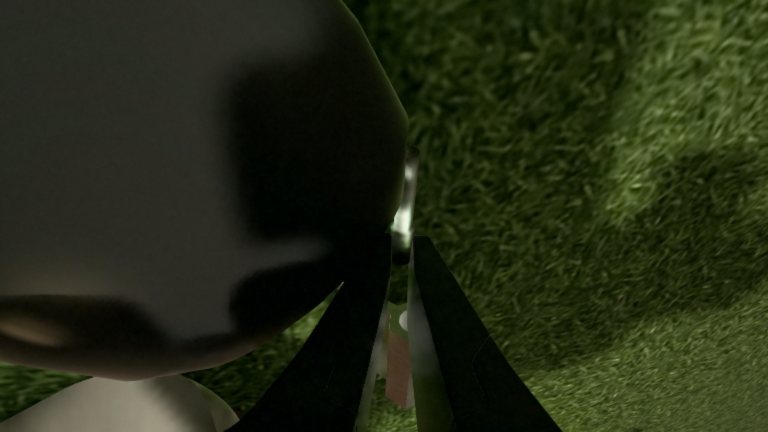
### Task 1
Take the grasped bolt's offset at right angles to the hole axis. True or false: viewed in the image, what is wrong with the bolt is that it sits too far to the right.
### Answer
False
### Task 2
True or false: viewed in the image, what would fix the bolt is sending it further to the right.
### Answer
True
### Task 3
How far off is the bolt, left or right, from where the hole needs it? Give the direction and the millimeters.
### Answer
5.2 mm left
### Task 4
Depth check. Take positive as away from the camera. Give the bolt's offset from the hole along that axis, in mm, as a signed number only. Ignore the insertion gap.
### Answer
-3.2
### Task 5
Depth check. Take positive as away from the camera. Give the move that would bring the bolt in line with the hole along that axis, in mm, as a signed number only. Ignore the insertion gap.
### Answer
+3.2
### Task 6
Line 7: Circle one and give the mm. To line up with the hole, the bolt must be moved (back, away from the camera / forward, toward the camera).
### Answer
Back, away from the camera, 3.2 mm
